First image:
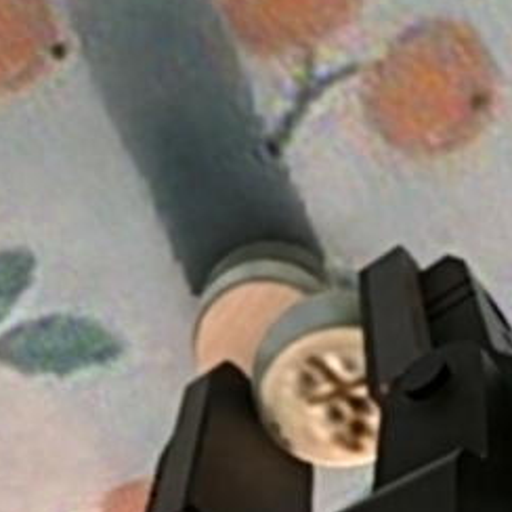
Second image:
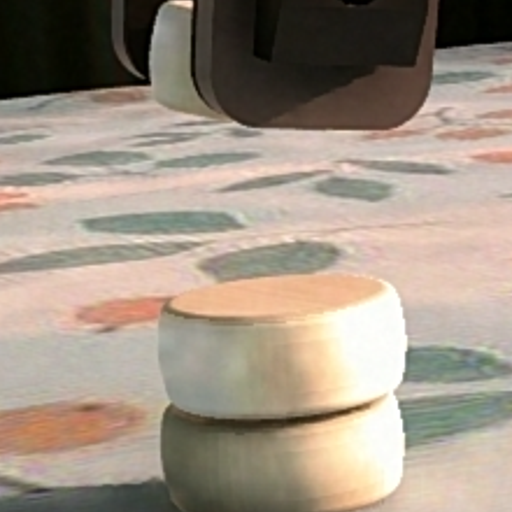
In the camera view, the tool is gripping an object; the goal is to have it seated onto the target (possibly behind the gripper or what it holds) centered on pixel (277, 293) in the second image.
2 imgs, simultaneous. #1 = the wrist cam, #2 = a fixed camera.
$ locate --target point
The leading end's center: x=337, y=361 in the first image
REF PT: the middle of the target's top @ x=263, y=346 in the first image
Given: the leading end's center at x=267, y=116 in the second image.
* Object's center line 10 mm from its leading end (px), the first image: x=341, y=398
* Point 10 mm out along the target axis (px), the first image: x=259, y=368
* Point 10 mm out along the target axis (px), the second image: x=268, y=191
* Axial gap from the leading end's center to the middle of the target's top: 16.1 mm
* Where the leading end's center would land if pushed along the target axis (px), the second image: x=281, y=273
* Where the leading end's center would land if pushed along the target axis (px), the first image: x=337, y=327
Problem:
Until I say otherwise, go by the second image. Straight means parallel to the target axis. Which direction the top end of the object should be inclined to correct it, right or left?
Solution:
It should be inclined to the left.
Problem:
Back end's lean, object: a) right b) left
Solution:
a
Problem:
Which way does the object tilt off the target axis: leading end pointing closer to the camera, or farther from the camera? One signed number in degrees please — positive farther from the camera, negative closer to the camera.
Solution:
0.8
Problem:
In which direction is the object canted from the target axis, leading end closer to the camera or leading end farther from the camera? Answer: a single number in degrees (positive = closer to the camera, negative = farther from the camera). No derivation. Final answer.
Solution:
-0.8
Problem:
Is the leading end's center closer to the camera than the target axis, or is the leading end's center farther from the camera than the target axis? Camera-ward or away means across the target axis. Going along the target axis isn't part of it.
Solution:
Farther
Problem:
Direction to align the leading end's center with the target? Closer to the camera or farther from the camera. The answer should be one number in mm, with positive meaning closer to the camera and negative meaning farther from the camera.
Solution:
12.3
